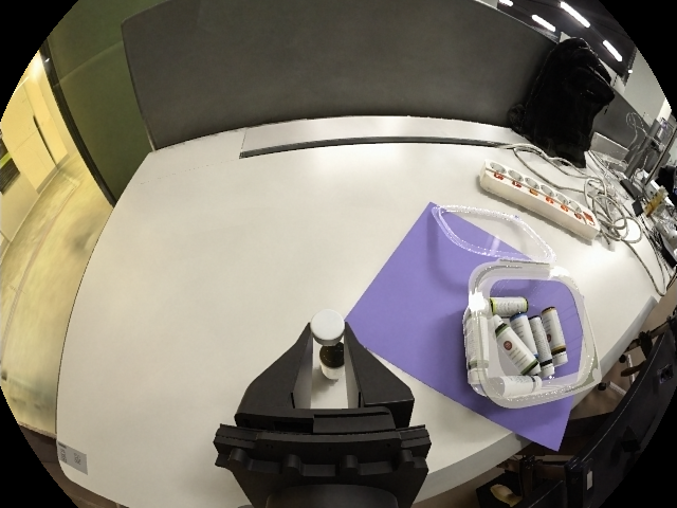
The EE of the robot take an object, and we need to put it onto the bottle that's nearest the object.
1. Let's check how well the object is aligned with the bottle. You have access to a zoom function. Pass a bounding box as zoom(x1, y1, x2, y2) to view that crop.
zoom(280, 260, 390, 370)
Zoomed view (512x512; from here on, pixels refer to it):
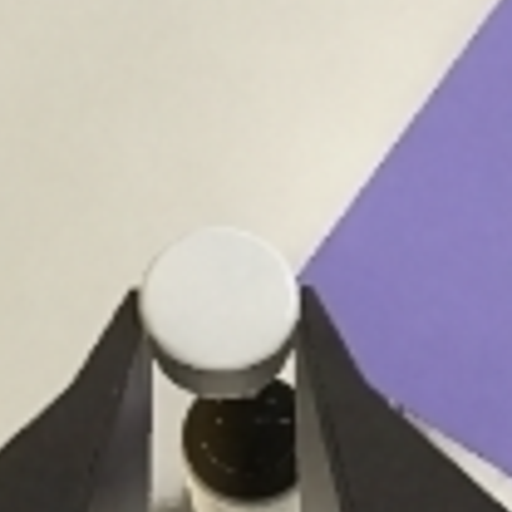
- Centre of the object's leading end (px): (221, 330)
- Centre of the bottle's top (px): (249, 421)
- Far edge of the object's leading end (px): (219, 262)
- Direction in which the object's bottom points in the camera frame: [-0.01, 0.60, 0.80]
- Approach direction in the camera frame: [-0.01, 0.61, 0.79]
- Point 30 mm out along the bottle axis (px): (249, 365)
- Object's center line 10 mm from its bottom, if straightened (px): (219, 305)
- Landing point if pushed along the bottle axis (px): (225, 387)
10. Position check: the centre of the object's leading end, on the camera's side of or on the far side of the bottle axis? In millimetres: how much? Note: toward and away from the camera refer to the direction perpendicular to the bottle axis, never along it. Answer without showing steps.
Far side, 6.1 mm
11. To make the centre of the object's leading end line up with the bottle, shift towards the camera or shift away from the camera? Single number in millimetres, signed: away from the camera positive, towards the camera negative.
-6.1
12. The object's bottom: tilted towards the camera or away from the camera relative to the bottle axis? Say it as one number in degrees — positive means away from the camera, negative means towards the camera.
0
